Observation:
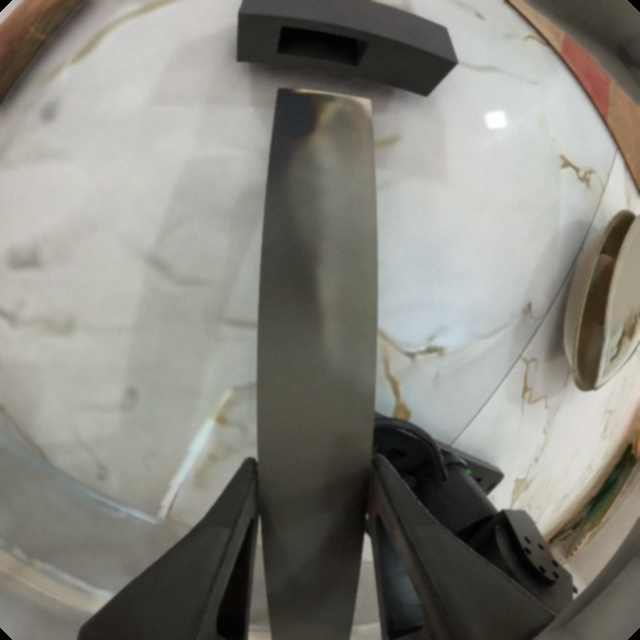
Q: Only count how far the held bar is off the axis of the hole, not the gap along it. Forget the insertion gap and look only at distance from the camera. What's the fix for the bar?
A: Move it toward the camera.
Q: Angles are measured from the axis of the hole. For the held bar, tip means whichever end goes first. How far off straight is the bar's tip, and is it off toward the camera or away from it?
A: 2°, away from the camera
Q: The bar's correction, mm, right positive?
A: -1 mm
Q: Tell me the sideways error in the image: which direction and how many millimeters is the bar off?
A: Right, 1 mm
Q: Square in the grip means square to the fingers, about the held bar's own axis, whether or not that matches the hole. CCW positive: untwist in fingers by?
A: +7°
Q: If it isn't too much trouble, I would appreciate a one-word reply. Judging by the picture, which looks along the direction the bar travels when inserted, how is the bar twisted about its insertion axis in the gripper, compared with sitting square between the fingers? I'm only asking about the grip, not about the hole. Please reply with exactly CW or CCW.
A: CW
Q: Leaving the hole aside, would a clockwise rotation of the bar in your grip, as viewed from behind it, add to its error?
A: Yes
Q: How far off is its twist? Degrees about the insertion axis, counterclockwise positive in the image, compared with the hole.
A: +4
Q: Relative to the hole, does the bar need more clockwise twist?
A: Yes.
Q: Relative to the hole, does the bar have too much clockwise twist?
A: No.
